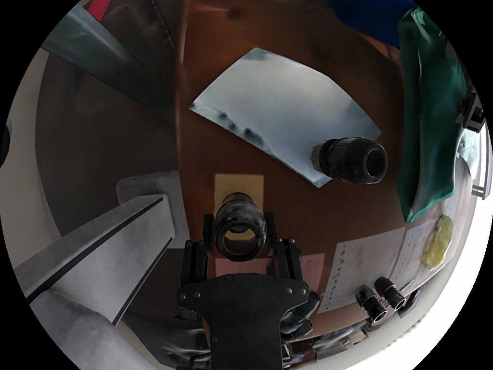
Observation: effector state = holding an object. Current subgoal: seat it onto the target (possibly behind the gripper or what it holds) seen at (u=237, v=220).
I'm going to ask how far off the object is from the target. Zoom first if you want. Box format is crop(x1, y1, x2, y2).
crop(170, 170, 290, 290)
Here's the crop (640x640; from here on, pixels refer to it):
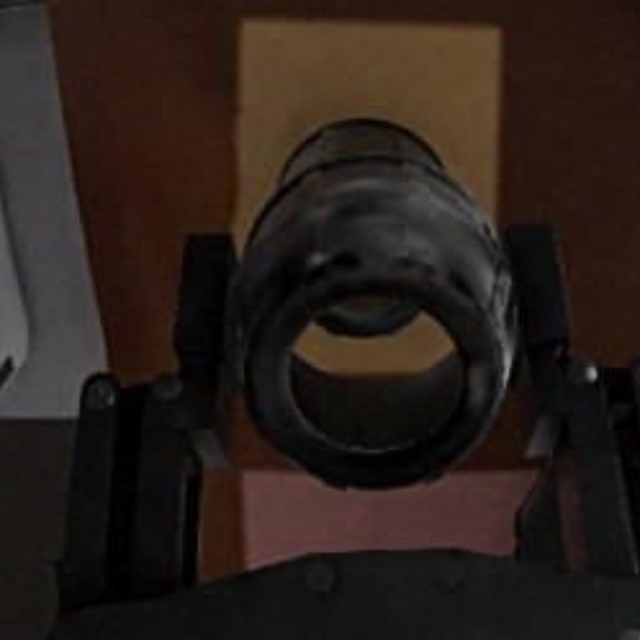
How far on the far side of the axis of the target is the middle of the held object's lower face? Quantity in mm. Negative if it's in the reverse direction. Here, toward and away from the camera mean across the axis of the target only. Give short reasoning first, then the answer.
Leading end at [372, 280], target at [361, 271]
Gap along the axis ≈ 32.7 mm
Pushed straight on, it lands at [372, 218]
Its miss has a component of 52.5 px closer to the camera
Scale that way ≈ 4.33 px/mm
Offset = 52.5 / 4.33 = 12.1 mm
Answer: -12.1
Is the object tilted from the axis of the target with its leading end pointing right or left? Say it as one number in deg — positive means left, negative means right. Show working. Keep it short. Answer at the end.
Leading end at [372, 280]
30 mm back along its center line: [373, 340]
If it were straight, that would be at [372, 360]
The difference has a component of 1.2 px right
At about 6.8 px/mm, that's 1.2 / 6.8 = 0.2 mm
Its rear end leans asin(0.2 / 30) = 0° that way
Answer: 0
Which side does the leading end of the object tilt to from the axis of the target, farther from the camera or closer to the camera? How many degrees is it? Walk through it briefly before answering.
Leading end at [372, 280]
30 mm back along its center line: [373, 340]
If it were straight, that would be at [372, 360]
The difference has a component of 19.3 px closer to the camera
At about 5.92 px/mm, that's 19.3 / 5.92 = 3.3 mm
Its rear end leans asin(3.3 / 30) = 6° that way, so its leading end points farther from the camera
Answer: farther, 6 degrees
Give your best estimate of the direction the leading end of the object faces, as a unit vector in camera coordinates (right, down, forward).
[-0.04, -0.08, 1.00]
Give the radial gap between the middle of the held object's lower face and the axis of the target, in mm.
12.3 mm
